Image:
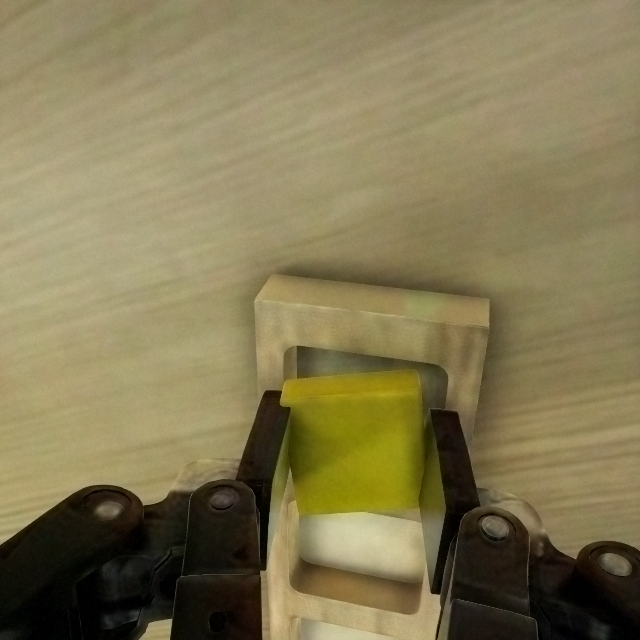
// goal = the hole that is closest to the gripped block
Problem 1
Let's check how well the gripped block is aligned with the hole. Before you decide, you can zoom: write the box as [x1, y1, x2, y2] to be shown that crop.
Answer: [220, 260, 560, 600]
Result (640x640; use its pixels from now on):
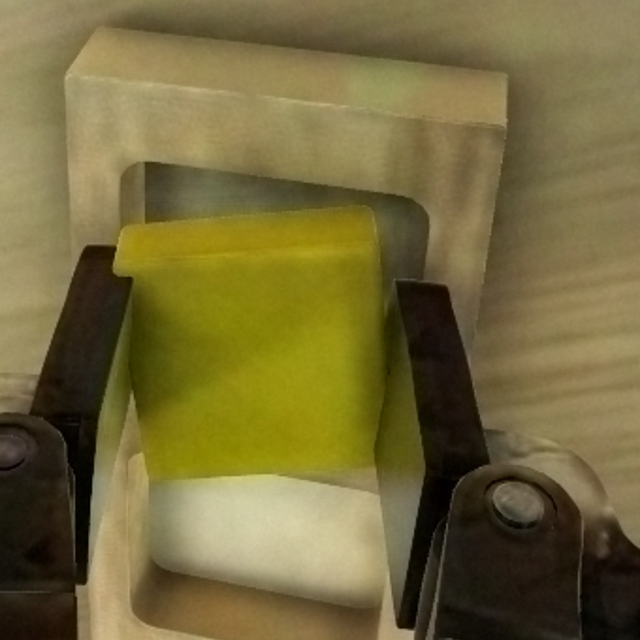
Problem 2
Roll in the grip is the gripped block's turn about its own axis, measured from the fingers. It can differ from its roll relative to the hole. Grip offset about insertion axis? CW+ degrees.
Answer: -12°
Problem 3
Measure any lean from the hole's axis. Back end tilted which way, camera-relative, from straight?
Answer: Toward the camera.
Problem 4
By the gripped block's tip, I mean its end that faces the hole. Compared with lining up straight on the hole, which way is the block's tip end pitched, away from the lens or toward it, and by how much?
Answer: Away from the lens, 9°
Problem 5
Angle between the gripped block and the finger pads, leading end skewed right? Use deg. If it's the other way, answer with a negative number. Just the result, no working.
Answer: 0
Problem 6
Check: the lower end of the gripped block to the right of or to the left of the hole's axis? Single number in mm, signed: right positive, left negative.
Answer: -0.3
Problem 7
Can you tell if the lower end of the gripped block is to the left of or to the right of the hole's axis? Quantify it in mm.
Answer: 0.3 mm left
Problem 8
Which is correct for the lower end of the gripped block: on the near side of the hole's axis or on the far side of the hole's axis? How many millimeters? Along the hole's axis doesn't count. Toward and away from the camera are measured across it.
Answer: 0.4 mm to the near side
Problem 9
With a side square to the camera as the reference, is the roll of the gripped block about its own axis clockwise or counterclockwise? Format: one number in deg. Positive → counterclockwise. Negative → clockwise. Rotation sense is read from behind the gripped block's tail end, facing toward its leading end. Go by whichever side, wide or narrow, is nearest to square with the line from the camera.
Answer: 7
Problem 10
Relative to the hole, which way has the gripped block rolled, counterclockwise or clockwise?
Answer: Counterclockwise
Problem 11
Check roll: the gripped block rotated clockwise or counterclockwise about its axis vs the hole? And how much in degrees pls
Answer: 9 degrees counterclockwise
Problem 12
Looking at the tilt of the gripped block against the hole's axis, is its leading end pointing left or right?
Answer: Left
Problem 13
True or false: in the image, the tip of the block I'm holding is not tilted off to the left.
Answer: False
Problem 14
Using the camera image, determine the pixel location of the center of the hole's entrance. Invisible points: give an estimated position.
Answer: (266, 302)
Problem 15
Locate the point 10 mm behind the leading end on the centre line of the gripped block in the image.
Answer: (257, 366)
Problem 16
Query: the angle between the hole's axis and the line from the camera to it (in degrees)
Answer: 39
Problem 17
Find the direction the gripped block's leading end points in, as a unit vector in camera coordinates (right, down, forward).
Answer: [0.06, -0.38, 0.92]
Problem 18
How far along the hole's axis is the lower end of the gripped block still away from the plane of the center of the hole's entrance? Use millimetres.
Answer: 4.7 mm
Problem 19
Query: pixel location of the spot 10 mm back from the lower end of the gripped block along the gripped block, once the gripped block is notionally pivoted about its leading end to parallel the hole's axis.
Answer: (243, 373)
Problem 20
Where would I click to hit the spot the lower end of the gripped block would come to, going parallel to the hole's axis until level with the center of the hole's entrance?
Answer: (264, 300)
